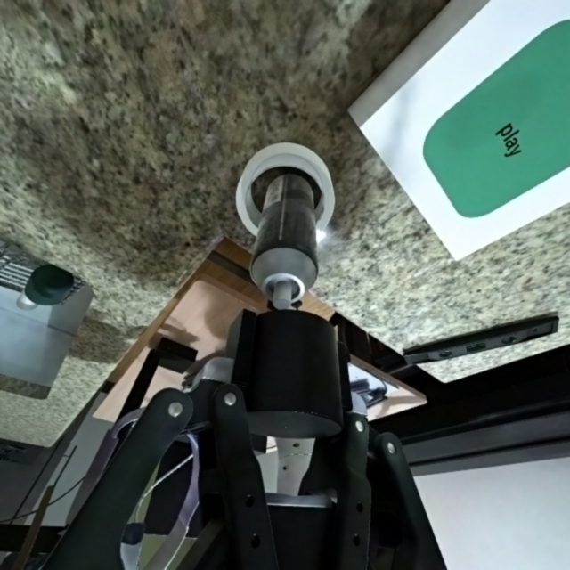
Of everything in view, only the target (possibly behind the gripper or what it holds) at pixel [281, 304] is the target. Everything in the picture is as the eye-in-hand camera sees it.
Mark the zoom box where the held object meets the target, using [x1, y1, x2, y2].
[220, 280, 360, 420]
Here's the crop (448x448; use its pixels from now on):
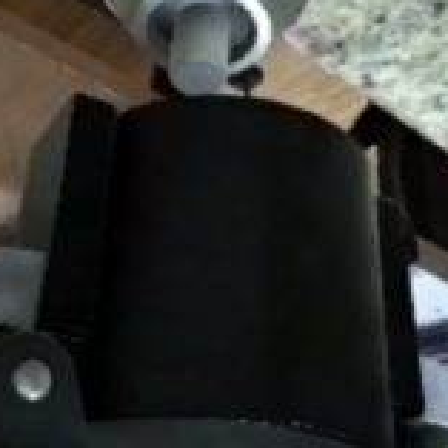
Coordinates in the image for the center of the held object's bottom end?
(225, 177)
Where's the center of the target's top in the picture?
(198, 79)
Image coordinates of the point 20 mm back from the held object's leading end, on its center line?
(219, 286)
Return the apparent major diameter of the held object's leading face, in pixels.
293
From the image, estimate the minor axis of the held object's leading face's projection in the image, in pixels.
149
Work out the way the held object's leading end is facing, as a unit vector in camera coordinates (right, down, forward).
[0.06, -0.75, 0.66]
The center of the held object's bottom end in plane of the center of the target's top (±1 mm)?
No
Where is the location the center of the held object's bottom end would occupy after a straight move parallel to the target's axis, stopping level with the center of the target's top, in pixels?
(229, 70)
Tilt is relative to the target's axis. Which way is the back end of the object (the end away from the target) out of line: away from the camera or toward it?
Away from the camera
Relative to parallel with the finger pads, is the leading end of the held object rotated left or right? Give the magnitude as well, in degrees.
1.1° right
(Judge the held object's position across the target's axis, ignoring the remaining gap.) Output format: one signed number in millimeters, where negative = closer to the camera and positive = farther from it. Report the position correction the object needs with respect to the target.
3.4
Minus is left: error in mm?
6.2 mm
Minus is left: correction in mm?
-6.2 mm
